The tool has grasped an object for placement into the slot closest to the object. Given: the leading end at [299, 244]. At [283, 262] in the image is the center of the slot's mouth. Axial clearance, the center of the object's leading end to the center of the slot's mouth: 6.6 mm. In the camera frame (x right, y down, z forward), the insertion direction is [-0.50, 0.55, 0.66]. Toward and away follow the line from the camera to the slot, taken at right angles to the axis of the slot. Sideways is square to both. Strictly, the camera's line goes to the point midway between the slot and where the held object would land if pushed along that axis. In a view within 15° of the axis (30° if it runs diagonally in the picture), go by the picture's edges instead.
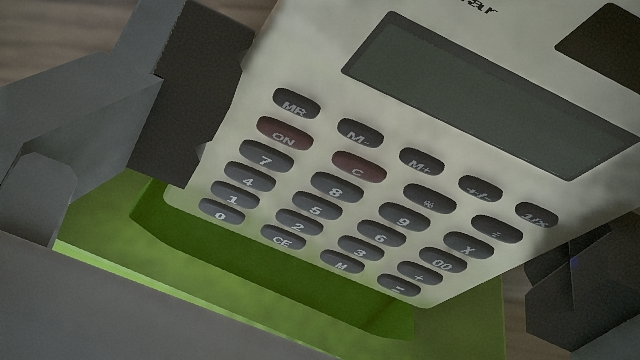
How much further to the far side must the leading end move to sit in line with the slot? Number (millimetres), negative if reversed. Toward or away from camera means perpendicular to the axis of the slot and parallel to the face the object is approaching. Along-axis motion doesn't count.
0
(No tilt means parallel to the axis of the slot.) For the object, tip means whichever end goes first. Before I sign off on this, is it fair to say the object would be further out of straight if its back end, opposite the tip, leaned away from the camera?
No
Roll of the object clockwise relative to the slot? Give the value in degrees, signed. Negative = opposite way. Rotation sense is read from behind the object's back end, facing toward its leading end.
0
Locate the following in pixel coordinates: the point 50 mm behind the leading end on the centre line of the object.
[447, 127]
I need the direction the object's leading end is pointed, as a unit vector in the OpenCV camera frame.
[-0.41, 0.38, 0.83]
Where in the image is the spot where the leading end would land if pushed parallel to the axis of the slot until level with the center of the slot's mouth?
[282, 262]
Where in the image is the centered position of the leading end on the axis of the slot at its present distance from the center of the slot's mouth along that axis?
[299, 245]
